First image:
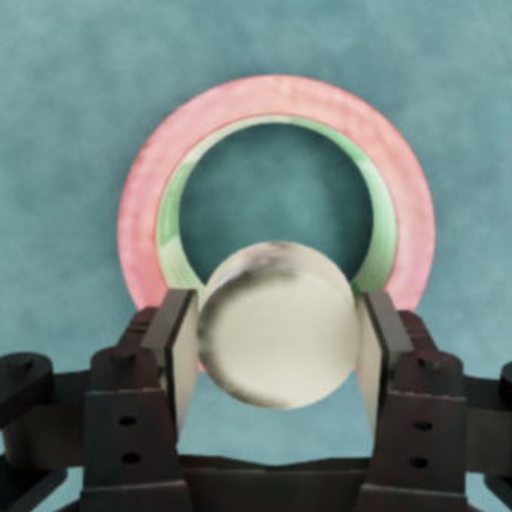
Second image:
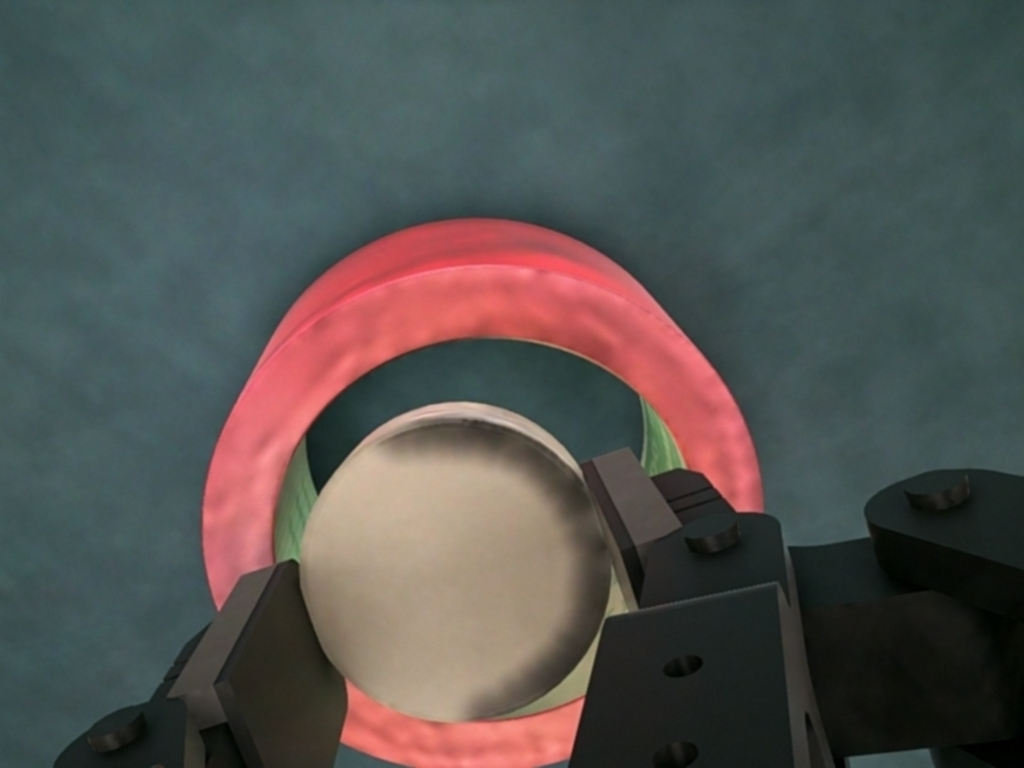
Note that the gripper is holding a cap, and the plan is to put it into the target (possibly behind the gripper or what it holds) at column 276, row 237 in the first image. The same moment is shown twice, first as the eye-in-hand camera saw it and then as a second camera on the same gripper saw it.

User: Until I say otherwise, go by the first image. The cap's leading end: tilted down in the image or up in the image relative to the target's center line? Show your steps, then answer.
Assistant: Leading end at [278, 310]
10 mm back along its center line: [277, 328]
If it were straight, that would be at [278, 320]
The difference has a component of 8.5 px down in the image
At about 3.78 px/mm, that's 8.5 / 3.78 = 2.2 mm
Its tail end leans asin(2.2 / 10) = 13° that way, so its leading end points up in the image
Answer: Up
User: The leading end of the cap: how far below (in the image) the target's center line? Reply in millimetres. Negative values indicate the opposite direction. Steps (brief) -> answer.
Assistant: Leading end at [278, 310], target at [276, 237]
Gap along the axis ≈ 27.9 mm
Pushed straight in, it lands at [277, 288]
Its miss has a component of 51.2 px down in the image
Scale that way ≈ 3.19 px/mm
Offset = 51.2 / 3.19 = 16.1 mm
Answer: 16.1
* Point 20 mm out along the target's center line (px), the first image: [276, 247]
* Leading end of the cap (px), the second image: [460, 538]
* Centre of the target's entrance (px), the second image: [488, 542]
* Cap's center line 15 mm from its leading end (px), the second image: [456, 567]
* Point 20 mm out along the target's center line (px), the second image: [495, 600]
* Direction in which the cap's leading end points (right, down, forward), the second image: [-0.01, -0.10, 0.99]
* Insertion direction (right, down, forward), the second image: [-0.08, -0.31, 0.95]
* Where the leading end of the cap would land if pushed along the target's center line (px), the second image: [456, 464]
